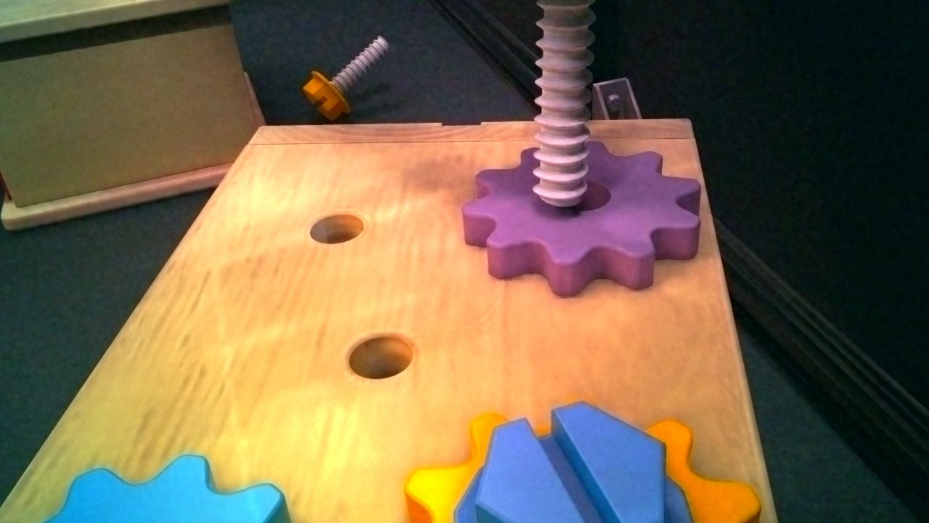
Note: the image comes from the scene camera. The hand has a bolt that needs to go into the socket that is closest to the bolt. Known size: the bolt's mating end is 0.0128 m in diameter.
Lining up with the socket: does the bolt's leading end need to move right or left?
Right
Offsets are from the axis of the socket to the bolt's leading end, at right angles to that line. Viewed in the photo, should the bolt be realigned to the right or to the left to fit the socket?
Right
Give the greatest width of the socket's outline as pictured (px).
59 px
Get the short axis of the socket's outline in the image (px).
30 px
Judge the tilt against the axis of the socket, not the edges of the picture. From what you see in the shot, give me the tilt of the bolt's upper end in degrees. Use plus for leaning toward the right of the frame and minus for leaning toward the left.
3°
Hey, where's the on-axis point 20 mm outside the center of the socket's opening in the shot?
x=581, y=114
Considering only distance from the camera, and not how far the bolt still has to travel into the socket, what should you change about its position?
Move it farther from the camera
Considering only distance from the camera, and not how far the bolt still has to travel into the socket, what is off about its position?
It is too close to the camera
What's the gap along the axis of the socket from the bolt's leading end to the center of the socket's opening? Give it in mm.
2.9 mm
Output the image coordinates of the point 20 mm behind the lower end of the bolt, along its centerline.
x=560, y=110
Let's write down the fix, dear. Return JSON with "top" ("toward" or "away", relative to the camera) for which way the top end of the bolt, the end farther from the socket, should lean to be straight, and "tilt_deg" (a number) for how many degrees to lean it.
{"top": "toward", "tilt_deg": 6}
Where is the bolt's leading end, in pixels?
x=557, y=197
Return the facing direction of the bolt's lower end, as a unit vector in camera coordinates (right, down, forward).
[0.02, 0.88, 0.48]
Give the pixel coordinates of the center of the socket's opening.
x=581, y=195
